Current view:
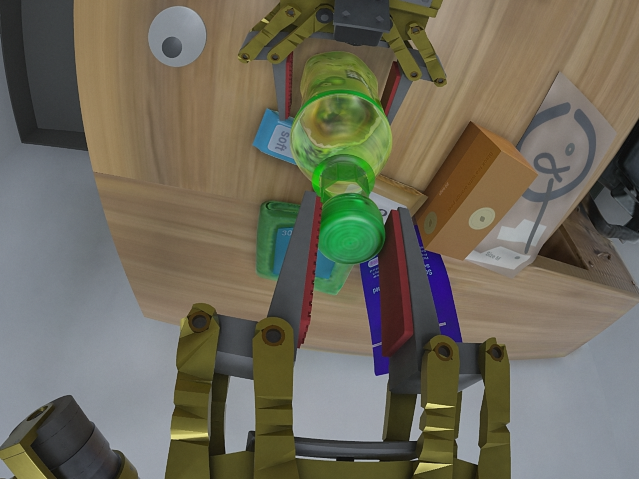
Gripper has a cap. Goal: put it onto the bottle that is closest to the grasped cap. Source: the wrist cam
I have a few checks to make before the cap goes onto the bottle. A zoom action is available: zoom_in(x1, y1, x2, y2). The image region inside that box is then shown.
zoom_in(280, 170, 400, 290)
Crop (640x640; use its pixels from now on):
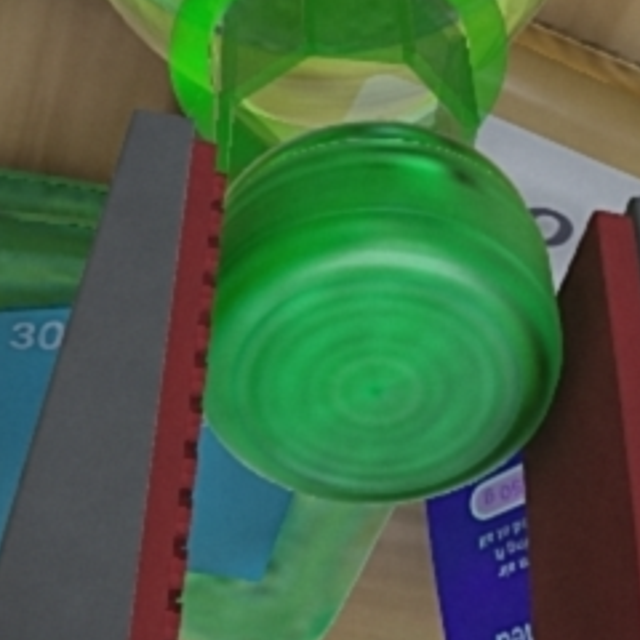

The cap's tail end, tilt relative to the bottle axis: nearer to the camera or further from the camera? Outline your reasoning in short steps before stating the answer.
If it were straight, the cap would be seen about 42° from end-on
It's seen about 38° from end-on
Its tail end leans 42 - 38 = 4° nearer to the camera, so its leading end points further from the camera
Answer: Nearer

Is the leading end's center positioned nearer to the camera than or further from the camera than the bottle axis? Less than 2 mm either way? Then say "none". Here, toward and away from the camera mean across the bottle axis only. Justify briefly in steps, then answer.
Leading end at (371, 255), bottle at (343, 152)
Gap along the axis ≈ 9.8 mm
Pushed straight on, it lands at (366, 183)
Its miss has a component of 31.9 px further from the camera
Scale that way ≈ 8.68 px/mm
Offset = 31.9 / 8.68 = 3.7 mm
Answer: Further
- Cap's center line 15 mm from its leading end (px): (375, 372)
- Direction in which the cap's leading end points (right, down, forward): [0.05, -0.67, 0.74]
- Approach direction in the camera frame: [0.03, -0.72, 0.69]
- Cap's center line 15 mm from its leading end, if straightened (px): (379, 383)
